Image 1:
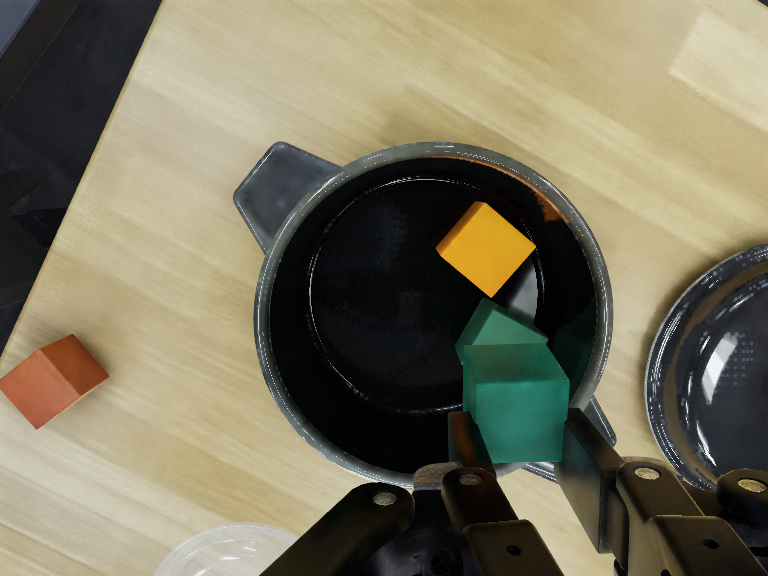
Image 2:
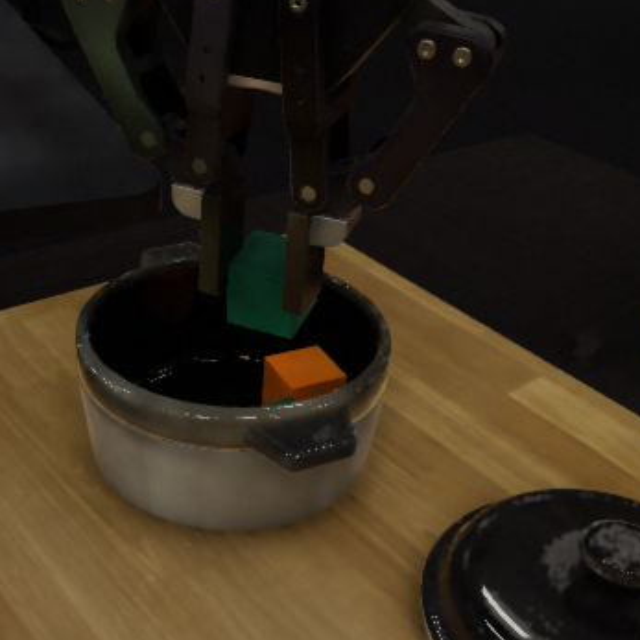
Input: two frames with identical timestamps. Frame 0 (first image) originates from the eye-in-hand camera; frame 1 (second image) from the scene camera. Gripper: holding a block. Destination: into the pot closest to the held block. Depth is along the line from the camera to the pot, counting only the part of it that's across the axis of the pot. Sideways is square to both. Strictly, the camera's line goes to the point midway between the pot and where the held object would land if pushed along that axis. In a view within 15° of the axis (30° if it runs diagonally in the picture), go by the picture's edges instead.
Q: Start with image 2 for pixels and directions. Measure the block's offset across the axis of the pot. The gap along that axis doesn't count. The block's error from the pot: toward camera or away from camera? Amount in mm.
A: Toward camera, 20.2 mm.
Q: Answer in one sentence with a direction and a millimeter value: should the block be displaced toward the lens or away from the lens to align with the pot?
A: It should be displaced 20.2 mm away from the lens.
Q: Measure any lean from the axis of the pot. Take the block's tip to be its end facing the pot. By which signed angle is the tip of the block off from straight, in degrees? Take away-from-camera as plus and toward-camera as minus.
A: +8°
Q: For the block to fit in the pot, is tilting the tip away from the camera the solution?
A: No
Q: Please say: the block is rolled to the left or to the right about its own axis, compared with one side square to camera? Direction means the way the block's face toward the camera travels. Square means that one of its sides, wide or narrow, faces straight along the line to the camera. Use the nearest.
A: left
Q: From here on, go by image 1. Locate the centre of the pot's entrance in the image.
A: (433, 327)
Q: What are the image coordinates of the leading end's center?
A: (503, 380)
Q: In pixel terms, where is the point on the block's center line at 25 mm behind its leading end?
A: (520, 422)
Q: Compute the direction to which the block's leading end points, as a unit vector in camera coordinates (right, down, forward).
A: [0.01, -0.31, 0.95]
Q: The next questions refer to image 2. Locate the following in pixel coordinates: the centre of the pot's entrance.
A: (235, 322)
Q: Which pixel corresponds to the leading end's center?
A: (272, 311)
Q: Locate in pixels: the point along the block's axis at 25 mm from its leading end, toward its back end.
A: (273, 255)
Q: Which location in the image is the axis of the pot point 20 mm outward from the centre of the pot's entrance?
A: (237, 277)
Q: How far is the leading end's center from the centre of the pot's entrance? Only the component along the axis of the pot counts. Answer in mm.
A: 17.3 mm
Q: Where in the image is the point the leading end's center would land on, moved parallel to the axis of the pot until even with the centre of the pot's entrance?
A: (270, 351)
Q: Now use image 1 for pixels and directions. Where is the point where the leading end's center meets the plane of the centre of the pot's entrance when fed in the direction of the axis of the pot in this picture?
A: (493, 363)
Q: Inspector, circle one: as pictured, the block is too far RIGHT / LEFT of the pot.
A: Right
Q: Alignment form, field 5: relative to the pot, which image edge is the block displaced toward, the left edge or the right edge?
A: Right edge
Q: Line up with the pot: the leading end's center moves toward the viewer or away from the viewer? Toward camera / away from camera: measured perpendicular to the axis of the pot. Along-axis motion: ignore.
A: toward
